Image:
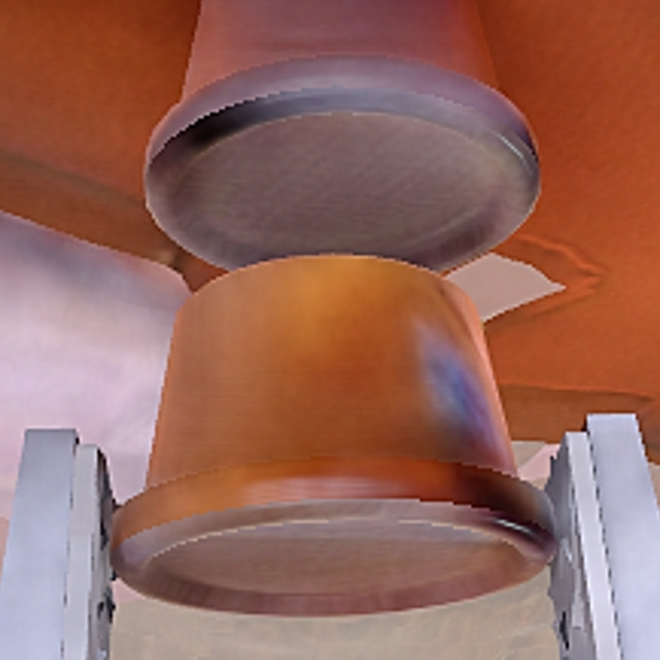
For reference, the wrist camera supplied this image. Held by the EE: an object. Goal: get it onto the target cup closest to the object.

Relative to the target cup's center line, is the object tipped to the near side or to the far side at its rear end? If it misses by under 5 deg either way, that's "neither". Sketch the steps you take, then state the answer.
If it were straight, the object would be seen about 65° from end-on
It's seen about 66° from end-on
Its rear end leans 66 - 65 = 1° to the far side, so its leading end points to the near side
=> neither

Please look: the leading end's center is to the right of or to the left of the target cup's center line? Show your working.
Leading end at [326, 317], target cup at [343, 205]
Gap along the axis ≈ 12.9 mm
Pushed straight on, it lands at [324, 204]
Its miss has a component of 19.0 px left
Scale that way ≈ 9.64 px/mm
Offset = 19.0 / 9.64 = 2.0 mm
=> Left

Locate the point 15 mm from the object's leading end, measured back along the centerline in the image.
[330, 461]

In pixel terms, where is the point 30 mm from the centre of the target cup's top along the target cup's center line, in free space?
[349, 482]

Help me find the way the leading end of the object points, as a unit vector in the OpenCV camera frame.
[-0.03, -0.91, 0.42]
